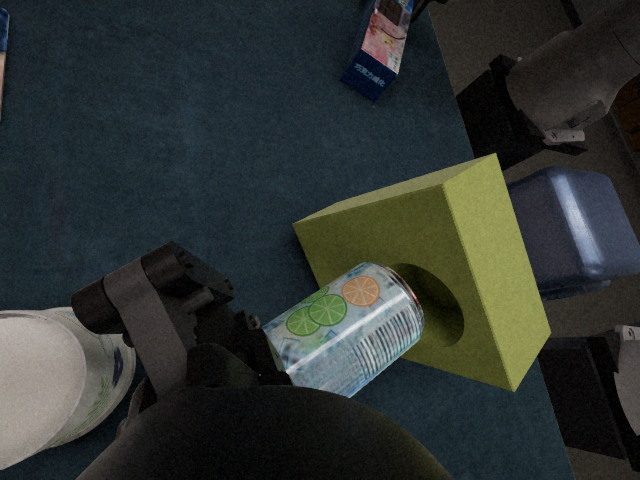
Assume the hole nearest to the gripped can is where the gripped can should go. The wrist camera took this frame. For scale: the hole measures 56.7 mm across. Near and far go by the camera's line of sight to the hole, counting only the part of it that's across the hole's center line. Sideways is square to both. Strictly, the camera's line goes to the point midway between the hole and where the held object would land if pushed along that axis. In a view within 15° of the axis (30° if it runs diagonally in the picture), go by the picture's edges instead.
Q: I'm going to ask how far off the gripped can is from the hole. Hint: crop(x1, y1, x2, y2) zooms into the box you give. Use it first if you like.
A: crop(270, 170, 560, 460)
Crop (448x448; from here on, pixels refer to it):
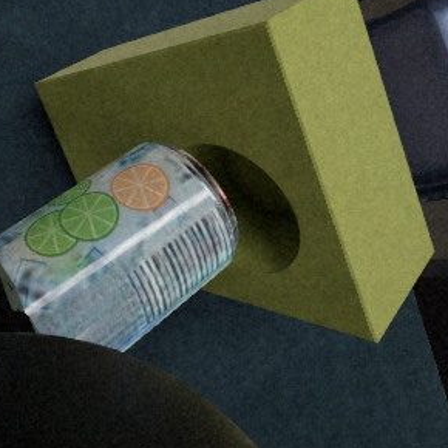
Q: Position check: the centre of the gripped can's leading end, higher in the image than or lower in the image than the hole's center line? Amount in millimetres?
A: Higher, 13 mm
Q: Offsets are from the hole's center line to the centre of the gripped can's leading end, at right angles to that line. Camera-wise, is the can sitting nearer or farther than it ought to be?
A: farther
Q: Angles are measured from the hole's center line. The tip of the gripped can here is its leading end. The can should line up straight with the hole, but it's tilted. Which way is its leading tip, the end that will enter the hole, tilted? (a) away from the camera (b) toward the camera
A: b
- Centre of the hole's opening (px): (228, 209)
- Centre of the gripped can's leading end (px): (189, 196)
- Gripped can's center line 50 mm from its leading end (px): (87, 271)
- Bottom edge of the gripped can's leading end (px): (232, 250)
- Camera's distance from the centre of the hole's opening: 20.0 cm
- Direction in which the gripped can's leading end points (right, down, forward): [0.81, -0.47, 0.35]
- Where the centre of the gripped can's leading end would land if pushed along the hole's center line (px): (201, 186)
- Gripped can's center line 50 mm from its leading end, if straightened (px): (97, 271)
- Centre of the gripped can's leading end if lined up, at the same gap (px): (216, 220)
